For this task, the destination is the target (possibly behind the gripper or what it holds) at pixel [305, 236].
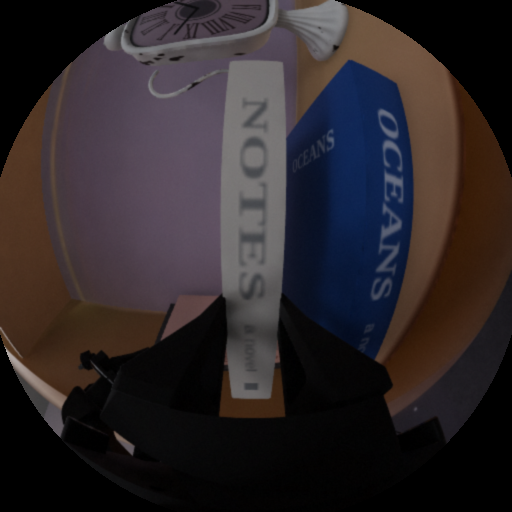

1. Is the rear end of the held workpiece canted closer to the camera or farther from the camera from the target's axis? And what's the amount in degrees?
5 deg farther
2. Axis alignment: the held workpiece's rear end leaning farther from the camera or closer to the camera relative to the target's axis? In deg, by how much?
5 deg farther
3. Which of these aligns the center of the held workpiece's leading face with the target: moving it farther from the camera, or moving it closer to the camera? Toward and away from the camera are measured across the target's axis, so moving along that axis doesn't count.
Closer
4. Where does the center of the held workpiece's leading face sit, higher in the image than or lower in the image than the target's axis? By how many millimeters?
0.4 mm lower
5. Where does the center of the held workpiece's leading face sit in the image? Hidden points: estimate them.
(270, 236)
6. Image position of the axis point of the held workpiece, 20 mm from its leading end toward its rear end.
(248, 235)
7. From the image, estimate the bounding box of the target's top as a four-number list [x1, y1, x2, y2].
[277, 58, 349, 405]
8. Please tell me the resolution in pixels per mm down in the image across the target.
1.1
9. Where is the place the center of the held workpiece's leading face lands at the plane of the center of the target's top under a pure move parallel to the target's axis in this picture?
(300, 237)
